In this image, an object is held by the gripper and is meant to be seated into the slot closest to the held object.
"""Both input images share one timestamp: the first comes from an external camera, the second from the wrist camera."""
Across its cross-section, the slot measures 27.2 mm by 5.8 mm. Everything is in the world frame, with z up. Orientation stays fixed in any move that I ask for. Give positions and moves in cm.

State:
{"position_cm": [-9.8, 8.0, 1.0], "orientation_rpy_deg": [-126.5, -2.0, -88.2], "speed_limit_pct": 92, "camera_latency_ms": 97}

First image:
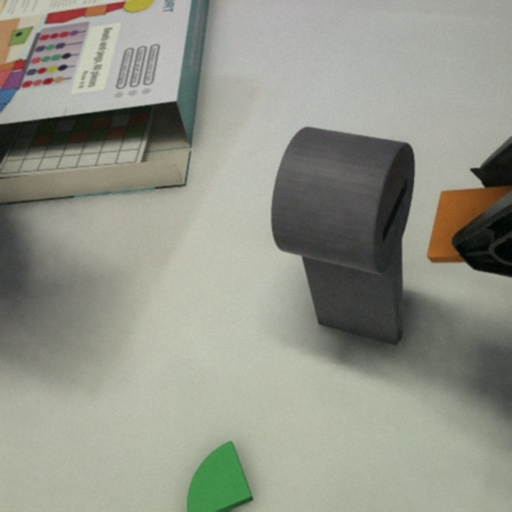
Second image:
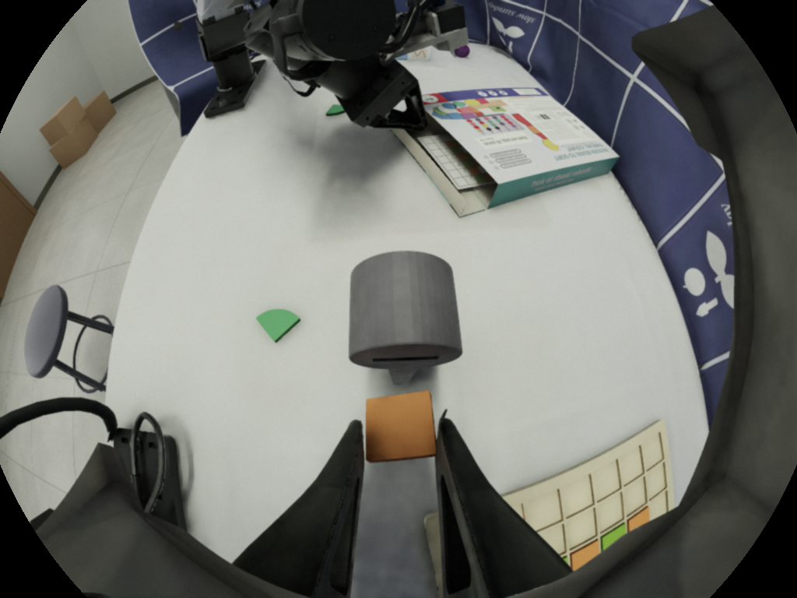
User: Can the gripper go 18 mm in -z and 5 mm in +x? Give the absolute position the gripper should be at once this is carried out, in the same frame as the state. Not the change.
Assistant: [-9.3, 8.0, -0.8]
